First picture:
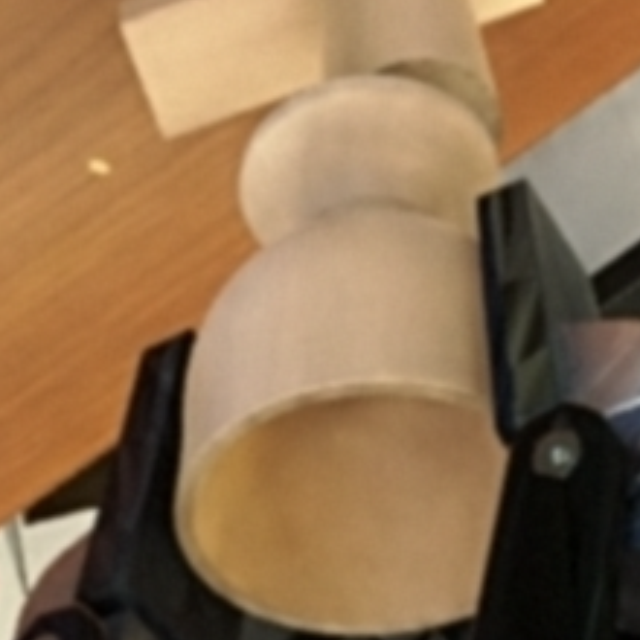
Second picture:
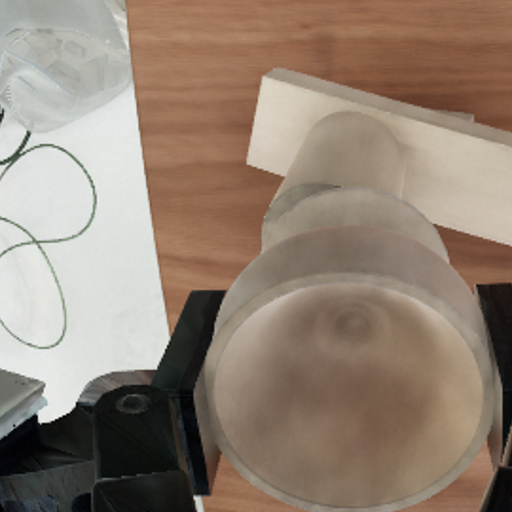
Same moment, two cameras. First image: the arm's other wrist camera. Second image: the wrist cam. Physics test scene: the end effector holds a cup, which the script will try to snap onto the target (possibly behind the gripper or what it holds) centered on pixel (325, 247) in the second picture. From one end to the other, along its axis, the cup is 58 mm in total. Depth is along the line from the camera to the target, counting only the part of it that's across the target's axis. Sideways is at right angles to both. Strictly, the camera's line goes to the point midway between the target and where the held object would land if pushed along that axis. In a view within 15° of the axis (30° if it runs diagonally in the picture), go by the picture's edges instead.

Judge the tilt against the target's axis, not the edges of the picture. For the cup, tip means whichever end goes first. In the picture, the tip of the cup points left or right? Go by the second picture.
left

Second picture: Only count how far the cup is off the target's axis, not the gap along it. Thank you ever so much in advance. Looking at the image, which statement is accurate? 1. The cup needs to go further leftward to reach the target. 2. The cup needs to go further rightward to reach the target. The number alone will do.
1

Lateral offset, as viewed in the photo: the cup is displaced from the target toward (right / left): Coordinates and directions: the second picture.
Right

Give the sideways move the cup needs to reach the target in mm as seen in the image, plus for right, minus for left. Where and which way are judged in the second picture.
-8.4 mm

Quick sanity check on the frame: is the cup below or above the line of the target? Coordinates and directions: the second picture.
Below

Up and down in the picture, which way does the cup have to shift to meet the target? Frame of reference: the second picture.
Up

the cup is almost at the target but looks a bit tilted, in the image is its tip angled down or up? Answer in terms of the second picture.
its tip is angled down.
